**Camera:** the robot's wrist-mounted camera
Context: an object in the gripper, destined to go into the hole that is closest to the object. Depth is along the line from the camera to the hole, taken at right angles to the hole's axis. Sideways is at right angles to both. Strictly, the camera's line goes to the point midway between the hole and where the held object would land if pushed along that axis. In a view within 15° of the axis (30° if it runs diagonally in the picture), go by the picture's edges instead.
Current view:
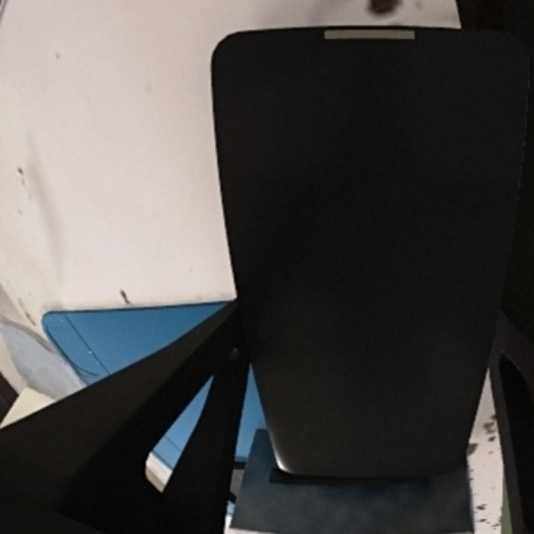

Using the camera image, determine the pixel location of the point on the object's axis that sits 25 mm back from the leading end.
(370,433)
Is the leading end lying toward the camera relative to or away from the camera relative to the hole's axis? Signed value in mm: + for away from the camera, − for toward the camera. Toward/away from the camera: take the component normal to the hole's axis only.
-8.9
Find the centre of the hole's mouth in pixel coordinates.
(345,477)
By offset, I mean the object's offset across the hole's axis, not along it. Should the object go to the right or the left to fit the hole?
It should go to the left.
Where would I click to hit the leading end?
(370,470)
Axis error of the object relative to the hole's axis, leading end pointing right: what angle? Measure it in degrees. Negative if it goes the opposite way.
-15
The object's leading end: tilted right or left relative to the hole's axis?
left
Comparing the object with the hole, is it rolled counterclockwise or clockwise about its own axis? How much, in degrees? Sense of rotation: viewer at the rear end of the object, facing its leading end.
4 degrees counterclockwise
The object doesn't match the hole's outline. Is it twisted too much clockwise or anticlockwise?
anticlockwise
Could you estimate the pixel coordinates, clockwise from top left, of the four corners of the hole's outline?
(271,467), (430,462), (430,480), (268,483)
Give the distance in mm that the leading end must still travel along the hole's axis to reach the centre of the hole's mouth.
10.3 mm
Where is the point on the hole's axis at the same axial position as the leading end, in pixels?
(338,467)
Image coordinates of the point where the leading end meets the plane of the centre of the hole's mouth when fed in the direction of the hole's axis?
(376,479)
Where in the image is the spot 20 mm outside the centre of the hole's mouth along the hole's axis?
(330,456)
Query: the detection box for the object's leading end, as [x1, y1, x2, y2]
[287, 458, 453, 474]
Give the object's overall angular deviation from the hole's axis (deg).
15
